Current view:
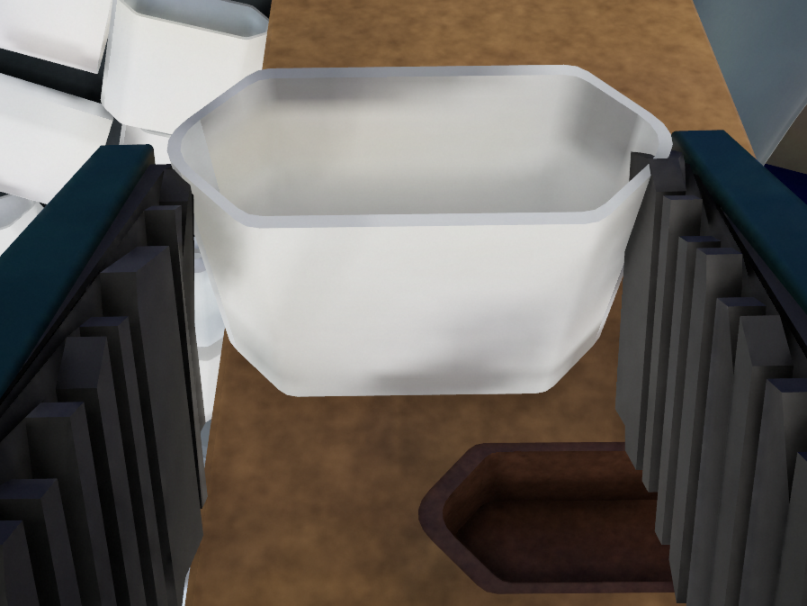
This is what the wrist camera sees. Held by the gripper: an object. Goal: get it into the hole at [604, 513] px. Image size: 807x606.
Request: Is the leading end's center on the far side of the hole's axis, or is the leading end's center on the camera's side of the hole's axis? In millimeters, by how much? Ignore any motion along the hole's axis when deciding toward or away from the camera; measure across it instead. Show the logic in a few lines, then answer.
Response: Leading end at (414, 330), hole at (604, 513)
Gap along the axis ≈ 37.0 mm
Pushed straight in, it lands at (410, 527)
Its miss has a component of 51.1 px towards the camera
Scale that way ≈ 7.56 px/mm
Offset = 51.1 / 7.56 = 6.8 mm
Answer: camera's side, 6.8 mm
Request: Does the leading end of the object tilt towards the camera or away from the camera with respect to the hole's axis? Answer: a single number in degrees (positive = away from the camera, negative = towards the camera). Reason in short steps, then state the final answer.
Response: If it were straight, the object would be seen about 39° from end-on
It's seen about 25° from end-on
Its back end leans 39 - 25 = 14° towards the camera, so its leading end points away from the camera
Answer: 14
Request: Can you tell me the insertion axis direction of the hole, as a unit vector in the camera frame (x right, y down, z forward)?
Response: [0.00, 0.74, 0.67]
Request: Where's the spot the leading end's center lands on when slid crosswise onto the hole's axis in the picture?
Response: (656, 314)
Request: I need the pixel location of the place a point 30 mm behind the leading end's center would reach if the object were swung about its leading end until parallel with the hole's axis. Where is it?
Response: (419, 78)
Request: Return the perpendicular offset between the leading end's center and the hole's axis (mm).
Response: 23.5 mm
